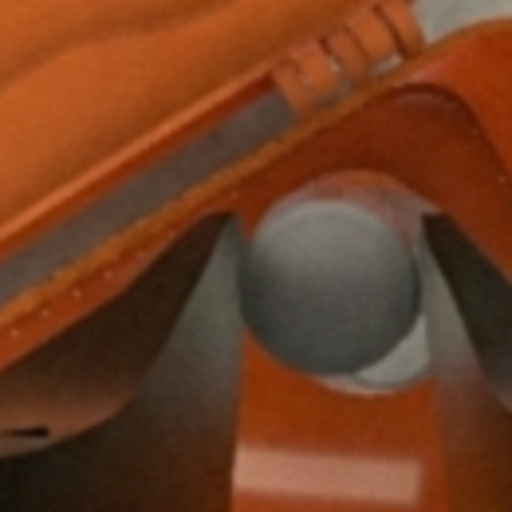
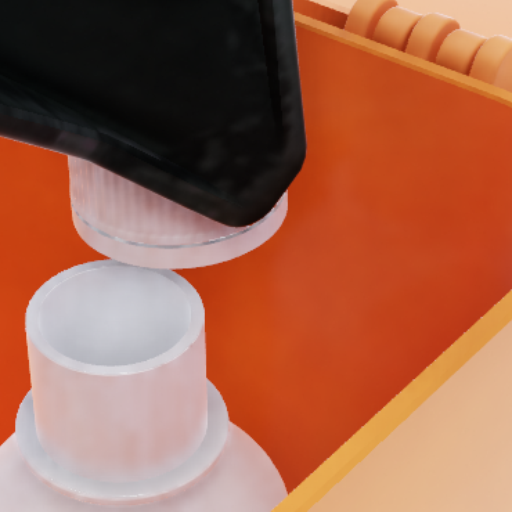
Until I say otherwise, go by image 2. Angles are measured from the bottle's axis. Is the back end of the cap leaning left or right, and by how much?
Left, 2°
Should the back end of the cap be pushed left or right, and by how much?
Right, 2°
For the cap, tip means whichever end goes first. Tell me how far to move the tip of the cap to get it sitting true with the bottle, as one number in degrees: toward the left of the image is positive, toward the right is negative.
2°
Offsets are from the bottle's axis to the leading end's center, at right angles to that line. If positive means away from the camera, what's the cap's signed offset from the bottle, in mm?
+12.9 mm
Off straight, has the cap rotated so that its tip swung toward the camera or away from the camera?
Toward the camera
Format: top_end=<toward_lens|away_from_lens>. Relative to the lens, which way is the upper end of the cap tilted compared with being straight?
top_end=away_from_lens
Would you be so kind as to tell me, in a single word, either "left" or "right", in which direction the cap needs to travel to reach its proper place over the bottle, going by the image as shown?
left
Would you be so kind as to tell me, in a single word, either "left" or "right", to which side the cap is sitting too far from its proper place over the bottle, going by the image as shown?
right
